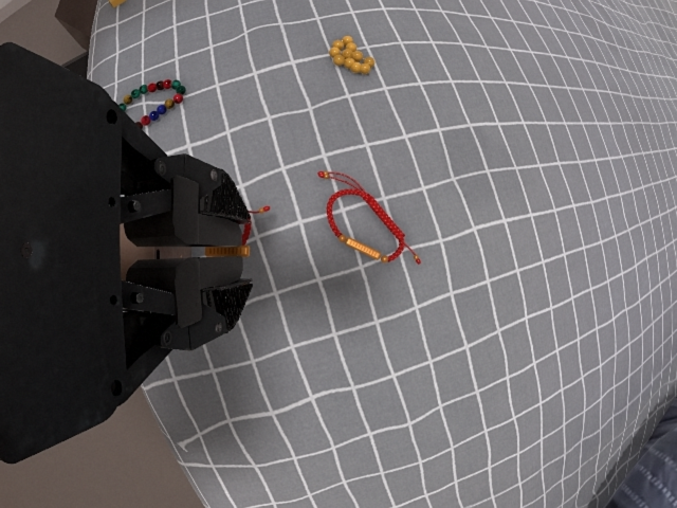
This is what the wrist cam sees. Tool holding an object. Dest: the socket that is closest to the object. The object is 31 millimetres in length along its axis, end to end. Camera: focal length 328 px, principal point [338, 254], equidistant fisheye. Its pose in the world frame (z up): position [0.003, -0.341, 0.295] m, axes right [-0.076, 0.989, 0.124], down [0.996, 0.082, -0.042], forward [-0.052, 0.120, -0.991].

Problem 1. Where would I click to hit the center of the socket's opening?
[158, 255]
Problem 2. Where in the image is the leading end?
[205, 251]
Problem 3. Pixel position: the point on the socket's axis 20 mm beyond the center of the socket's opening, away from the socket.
[185, 255]
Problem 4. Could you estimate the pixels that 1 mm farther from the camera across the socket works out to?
0.6
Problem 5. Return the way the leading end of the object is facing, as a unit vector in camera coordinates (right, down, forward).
[-1.00, 0.00, 0.07]
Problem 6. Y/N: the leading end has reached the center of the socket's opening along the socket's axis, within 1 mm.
No
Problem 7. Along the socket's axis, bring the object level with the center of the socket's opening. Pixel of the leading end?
[158, 251]
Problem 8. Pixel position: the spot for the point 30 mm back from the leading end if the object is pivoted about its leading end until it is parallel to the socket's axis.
[250, 251]
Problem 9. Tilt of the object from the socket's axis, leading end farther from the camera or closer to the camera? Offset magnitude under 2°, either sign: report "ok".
Farther
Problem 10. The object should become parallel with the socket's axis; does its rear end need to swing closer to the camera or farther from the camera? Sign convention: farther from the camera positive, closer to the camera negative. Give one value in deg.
11
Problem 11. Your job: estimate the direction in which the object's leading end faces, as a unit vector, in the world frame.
[0.07, -0.98, -0.20]
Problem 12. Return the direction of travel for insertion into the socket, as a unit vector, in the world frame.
[0.08, -1.00, 0.00]
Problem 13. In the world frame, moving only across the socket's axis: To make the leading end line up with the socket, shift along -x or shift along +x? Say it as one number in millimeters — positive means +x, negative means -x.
2.6
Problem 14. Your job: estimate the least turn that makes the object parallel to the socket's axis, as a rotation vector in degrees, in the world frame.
[-11, -1, 0]
